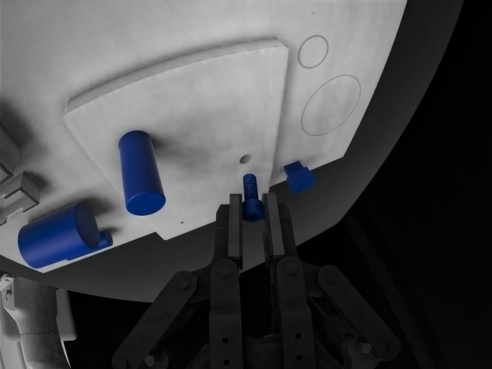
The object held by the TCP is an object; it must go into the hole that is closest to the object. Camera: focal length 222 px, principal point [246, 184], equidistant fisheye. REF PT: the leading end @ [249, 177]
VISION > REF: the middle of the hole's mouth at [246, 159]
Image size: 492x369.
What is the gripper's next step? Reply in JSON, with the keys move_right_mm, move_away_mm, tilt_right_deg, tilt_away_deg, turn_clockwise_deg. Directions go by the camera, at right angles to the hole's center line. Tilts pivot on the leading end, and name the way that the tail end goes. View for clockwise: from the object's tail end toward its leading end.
{"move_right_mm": 4.0, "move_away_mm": 1.5, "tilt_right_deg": 18, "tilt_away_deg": 12, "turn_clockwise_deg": 0}

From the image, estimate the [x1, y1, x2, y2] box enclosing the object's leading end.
[242, 173, 256, 181]

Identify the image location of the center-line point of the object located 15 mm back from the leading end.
[251, 197]

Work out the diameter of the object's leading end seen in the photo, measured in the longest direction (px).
13

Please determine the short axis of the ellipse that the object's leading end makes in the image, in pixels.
8

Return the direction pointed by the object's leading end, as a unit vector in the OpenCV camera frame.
[-0.06, -0.79, 0.61]

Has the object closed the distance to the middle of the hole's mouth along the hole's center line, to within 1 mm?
no

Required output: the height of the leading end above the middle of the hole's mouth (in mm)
14.4

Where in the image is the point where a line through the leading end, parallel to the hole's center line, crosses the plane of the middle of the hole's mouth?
[240, 161]

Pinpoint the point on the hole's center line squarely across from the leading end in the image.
[255, 175]
